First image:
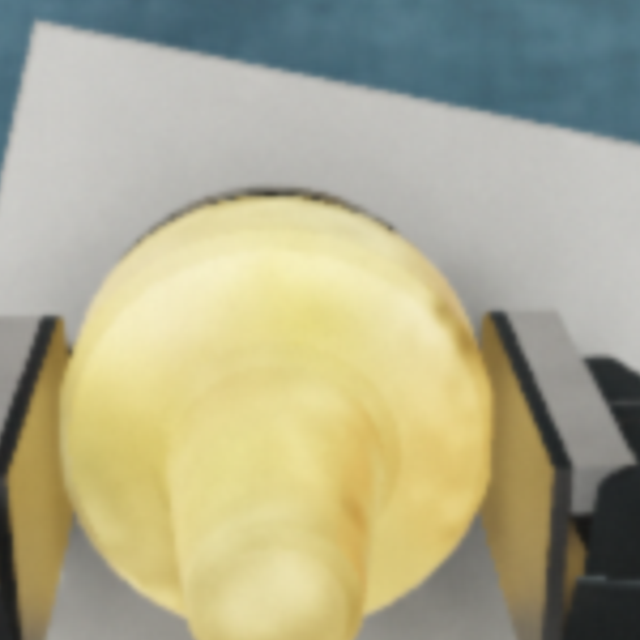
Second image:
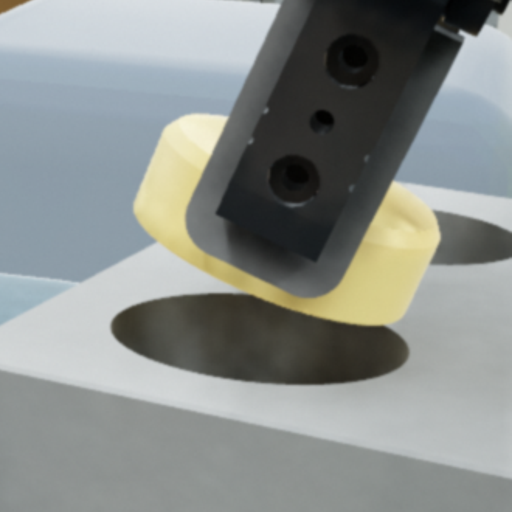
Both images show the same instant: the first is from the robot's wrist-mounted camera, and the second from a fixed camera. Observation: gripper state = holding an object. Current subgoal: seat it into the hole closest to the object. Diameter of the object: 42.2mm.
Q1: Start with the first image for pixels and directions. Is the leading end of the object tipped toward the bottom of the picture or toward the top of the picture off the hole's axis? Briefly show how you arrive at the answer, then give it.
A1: Leading end at (275, 394)
30 mm back along its center line: (277, 513)
If it were straight, that would be at (271, 421)
The difference has a component of 93.7 px toward the bottom of the picture
At about 11.82 px/mm, that's 93.7 / 11.82 = 7.9 mm
Its back end leans asin(7.9 / 30) = 15° that way, so its leading end points toward the top of the picture
Answer: up
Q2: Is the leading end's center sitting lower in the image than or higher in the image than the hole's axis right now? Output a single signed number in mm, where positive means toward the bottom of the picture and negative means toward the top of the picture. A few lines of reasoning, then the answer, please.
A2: Leading end at (275, 394), hole at (272, 385)
Gap along the axis ≈ 11.3 mm
Pushed straight in, it lands at (276, 386)
Its miss has a component of 1.2 px toward the bottom of the picture
Scale that way ≈ 9.15 px/mm
Offset = 1.2 / 9.15 = 0.1 mm
Answer: 0.1
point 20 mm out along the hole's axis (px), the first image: (270, 399)
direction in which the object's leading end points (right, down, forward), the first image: [-0.02, -0.18, 0.98]
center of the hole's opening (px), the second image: (259, 336)
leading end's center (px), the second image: (268, 260)
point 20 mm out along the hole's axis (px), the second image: (272, 201)
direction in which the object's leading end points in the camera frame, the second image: [-0.31, 0.87, 0.38]
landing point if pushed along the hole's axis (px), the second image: (260, 335)
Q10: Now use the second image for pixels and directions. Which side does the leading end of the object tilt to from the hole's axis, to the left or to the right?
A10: left
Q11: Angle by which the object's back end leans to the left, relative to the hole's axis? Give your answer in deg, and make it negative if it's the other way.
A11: -15
